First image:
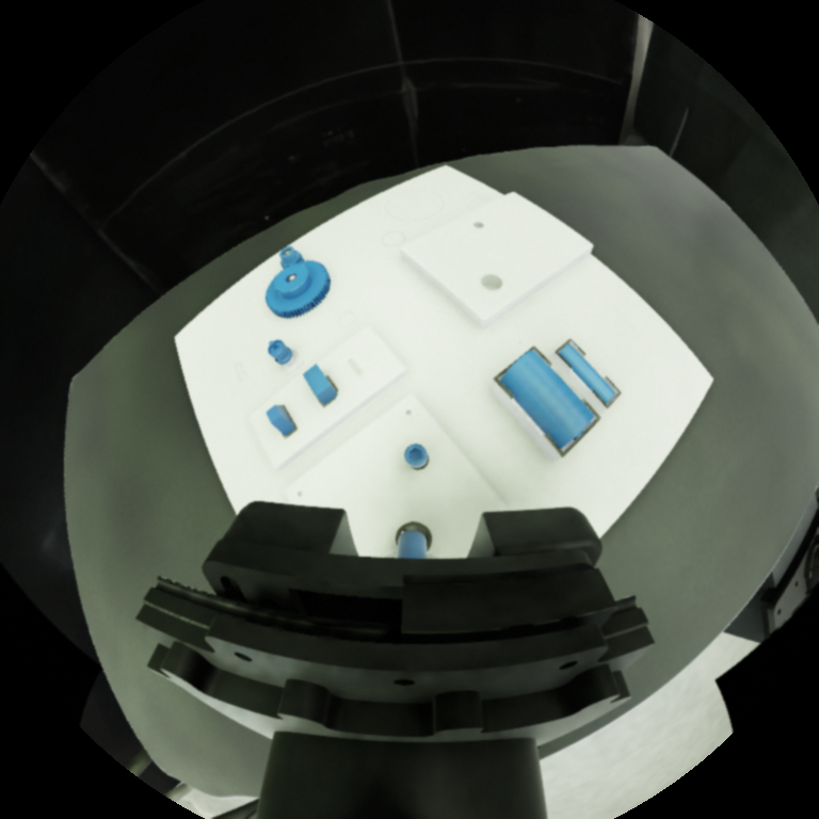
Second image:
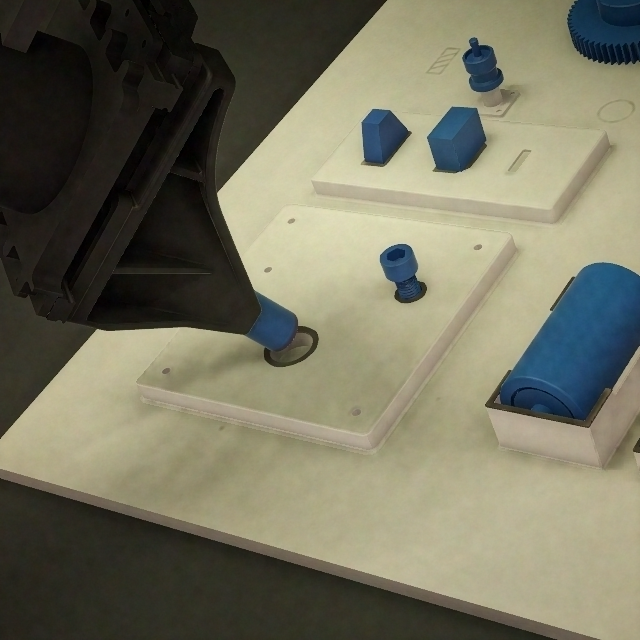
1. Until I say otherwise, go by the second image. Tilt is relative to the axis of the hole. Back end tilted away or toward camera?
toward
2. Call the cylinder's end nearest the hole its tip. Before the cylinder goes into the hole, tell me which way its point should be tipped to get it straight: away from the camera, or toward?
Toward
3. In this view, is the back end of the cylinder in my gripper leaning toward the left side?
Yes
